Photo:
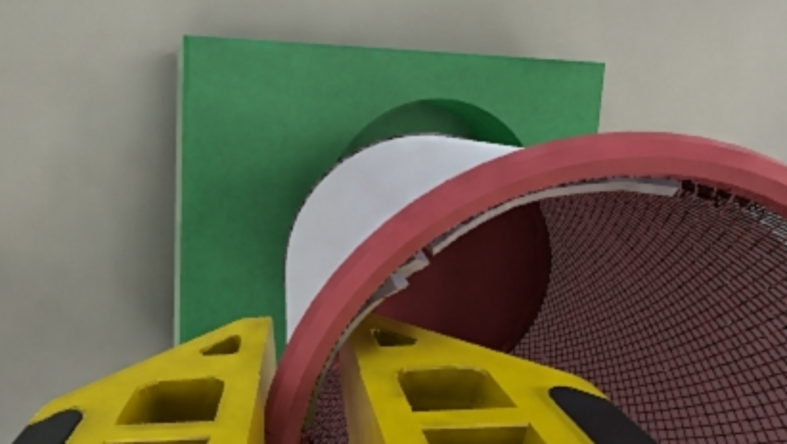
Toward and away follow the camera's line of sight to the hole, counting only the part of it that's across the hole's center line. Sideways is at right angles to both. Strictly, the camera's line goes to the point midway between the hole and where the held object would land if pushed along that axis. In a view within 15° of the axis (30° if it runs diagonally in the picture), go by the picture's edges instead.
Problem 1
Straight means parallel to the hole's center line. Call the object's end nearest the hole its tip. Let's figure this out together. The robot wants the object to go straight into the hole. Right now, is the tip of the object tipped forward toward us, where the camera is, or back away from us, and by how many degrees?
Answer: Back away from us, 9 degrees.
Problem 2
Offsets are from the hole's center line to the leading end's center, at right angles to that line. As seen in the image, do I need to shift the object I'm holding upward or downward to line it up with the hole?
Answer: upward
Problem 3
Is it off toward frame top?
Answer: No
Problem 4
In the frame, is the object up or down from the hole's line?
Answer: It's down from the line in the frame.
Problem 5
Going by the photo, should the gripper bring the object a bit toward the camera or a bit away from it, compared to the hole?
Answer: A bit away from the camera, 16 mm.
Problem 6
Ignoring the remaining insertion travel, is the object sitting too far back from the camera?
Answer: No.
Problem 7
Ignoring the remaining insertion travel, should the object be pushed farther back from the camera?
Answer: Yes.
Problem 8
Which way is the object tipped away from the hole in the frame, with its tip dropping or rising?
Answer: rising
